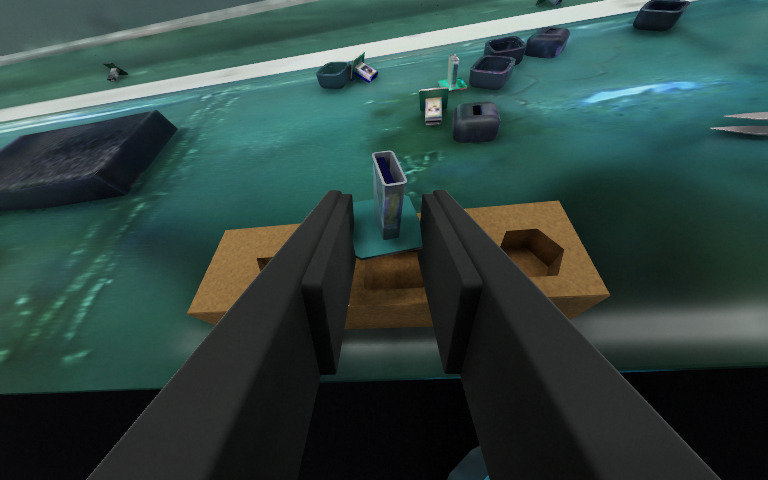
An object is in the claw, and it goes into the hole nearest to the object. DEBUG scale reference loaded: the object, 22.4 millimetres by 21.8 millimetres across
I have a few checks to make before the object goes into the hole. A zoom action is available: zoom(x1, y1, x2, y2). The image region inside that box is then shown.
zoom(260, 120, 490, 350)
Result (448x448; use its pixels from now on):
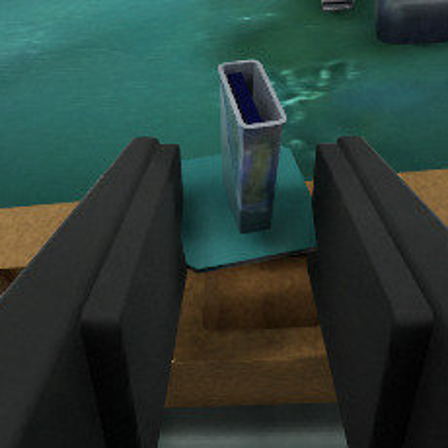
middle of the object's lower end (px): (242, 210)
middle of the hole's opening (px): (261, 274)
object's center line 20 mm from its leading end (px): (247, 110)
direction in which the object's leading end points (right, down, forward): [-0.02, 0.61, 0.79]
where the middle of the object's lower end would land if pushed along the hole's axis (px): (258, 275)
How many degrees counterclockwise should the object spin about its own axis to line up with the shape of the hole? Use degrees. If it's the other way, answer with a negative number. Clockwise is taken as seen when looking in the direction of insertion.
-15
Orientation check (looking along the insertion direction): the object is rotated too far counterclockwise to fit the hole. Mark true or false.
True
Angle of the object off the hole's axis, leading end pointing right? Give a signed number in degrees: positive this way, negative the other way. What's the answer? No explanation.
-10
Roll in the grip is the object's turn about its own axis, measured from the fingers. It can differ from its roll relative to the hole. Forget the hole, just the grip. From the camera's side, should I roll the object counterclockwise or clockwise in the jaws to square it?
clockwise
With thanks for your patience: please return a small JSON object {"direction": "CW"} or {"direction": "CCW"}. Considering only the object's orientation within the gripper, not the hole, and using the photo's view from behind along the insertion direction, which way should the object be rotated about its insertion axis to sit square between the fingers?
{"direction": "CW"}
